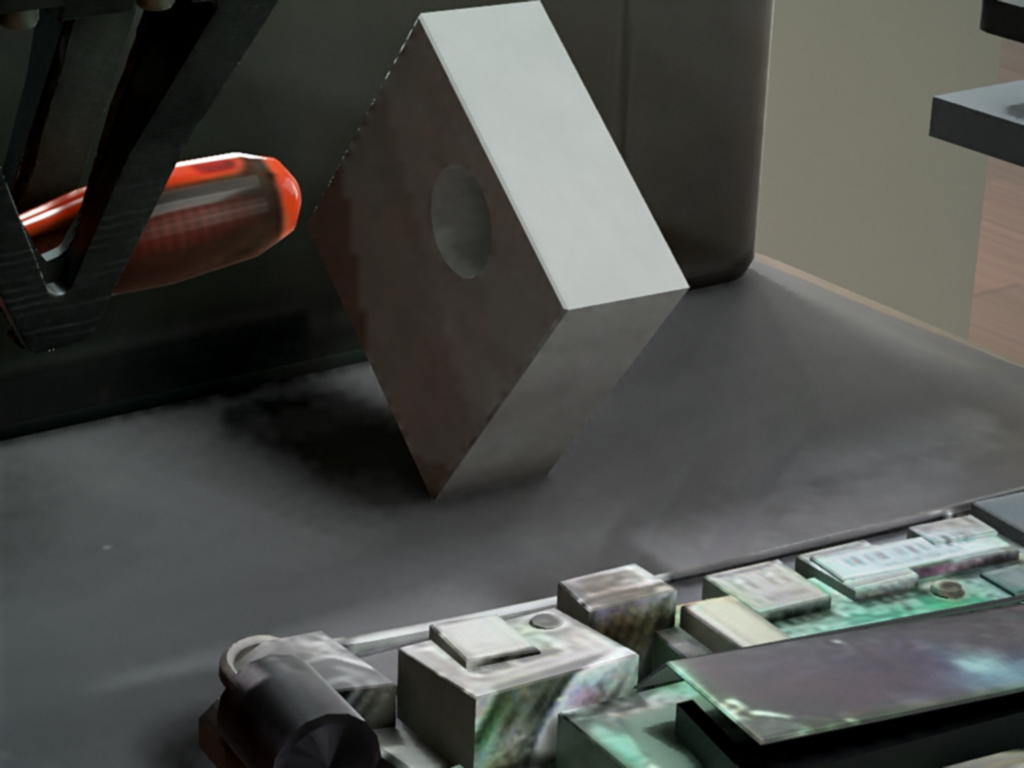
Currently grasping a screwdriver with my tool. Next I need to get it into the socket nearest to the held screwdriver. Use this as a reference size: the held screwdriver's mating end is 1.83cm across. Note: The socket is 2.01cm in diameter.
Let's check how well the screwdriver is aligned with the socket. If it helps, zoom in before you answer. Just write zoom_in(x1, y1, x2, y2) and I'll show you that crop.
zoom_in(40, 0, 600, 560)
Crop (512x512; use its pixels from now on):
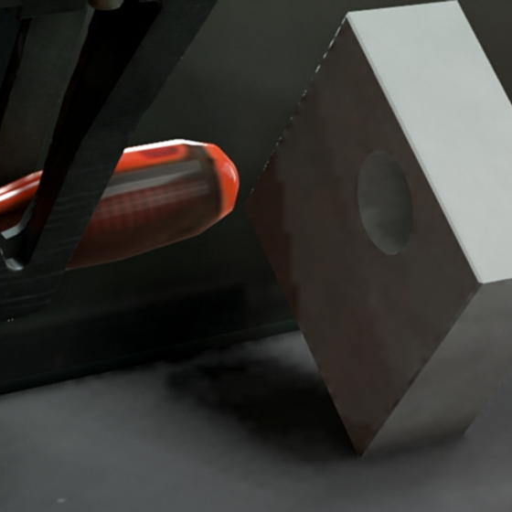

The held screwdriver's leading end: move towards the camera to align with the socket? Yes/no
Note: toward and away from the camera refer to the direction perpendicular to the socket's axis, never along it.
no

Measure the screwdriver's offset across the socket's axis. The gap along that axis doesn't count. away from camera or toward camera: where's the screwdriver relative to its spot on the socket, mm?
toward camera, 3.0 mm

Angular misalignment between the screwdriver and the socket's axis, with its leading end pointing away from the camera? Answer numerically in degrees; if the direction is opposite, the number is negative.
-3

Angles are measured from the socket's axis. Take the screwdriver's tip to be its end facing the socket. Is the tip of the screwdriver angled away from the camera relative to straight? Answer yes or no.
no

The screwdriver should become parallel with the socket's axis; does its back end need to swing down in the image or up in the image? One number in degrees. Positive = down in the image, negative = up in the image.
-5

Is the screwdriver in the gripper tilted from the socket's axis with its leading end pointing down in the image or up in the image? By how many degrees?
up, 5°

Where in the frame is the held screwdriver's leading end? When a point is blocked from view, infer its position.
x=231, y=175

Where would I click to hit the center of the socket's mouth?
x=384, y=202

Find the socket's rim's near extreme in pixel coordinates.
x=412, y=199

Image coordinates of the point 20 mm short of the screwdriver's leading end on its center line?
x=133, y=200

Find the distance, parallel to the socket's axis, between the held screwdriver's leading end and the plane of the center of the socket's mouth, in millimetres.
33.4 mm

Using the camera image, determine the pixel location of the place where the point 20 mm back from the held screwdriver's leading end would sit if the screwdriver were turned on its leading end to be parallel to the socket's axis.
x=133, y=190

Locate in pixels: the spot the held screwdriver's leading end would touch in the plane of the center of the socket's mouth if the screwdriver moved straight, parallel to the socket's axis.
x=385, y=153

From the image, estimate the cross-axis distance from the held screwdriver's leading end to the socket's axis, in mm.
9.8 mm
